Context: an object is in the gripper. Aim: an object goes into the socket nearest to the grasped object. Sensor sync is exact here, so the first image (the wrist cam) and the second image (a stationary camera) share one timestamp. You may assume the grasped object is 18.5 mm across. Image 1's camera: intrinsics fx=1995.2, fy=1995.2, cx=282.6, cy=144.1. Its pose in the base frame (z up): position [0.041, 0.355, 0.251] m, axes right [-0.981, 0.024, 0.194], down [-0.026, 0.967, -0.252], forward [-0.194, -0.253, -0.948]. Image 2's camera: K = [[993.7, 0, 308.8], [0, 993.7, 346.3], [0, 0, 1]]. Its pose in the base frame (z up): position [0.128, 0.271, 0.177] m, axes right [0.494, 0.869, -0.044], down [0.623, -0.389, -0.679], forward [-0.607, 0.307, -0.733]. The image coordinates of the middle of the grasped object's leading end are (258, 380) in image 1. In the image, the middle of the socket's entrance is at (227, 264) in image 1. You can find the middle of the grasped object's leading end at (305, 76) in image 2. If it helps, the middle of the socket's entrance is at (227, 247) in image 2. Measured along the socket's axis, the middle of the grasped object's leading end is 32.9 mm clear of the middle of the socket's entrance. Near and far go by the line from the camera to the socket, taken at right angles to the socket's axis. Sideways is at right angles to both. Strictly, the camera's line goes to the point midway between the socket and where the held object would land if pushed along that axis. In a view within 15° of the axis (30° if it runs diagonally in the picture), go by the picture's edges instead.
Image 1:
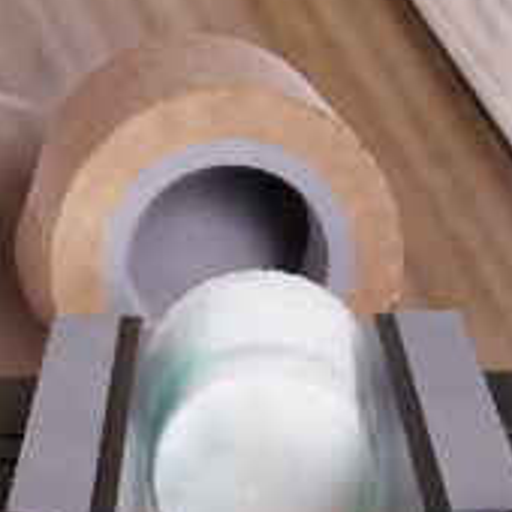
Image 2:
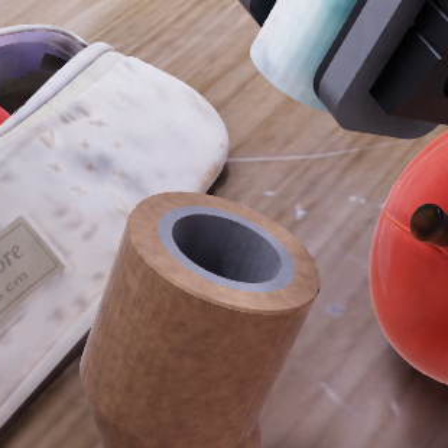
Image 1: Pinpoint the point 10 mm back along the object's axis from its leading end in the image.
(261, 428)
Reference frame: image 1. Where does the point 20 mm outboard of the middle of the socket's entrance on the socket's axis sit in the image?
(255, 327)
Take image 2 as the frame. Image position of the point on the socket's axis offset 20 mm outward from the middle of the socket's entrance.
(269, 145)
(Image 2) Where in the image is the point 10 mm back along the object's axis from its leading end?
(336, 19)
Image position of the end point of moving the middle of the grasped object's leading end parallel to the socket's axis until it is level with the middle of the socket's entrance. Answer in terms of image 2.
(233, 252)
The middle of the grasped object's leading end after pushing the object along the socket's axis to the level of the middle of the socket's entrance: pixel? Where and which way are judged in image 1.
(212, 268)
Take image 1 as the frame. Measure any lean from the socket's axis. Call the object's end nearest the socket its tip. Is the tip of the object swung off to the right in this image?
Yes.
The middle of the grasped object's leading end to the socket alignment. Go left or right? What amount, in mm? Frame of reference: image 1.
1.5 mm right
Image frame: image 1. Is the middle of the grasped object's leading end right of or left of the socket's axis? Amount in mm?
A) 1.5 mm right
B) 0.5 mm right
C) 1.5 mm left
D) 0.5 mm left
C
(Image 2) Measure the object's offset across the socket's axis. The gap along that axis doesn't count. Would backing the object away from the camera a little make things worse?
No
